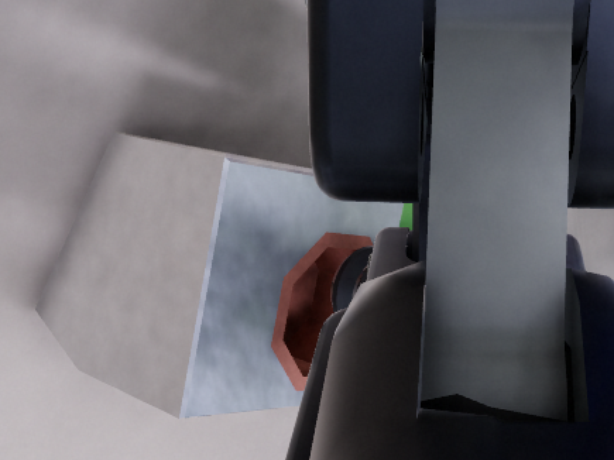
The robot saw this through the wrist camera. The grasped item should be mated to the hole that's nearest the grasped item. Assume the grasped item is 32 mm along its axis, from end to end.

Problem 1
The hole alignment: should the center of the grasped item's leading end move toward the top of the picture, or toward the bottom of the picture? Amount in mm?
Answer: 6.2 mm down
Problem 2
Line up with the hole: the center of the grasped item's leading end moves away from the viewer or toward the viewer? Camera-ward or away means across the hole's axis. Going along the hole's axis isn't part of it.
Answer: toward
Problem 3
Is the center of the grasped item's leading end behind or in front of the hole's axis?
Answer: behind
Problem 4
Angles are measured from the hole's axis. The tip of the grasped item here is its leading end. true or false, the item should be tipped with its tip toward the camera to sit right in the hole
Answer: true
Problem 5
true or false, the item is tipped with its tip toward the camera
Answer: false
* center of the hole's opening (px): (333, 312)
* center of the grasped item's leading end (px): (355, 286)
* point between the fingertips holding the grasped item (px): (467, 307)
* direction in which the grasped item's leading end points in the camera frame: [-0.73, -0.23, 0.64]
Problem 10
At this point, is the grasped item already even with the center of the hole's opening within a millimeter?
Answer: yes
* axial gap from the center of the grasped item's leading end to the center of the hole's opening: 0.6 mm
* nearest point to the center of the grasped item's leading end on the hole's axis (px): (335, 313)
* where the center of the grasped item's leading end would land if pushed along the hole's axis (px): (353, 285)
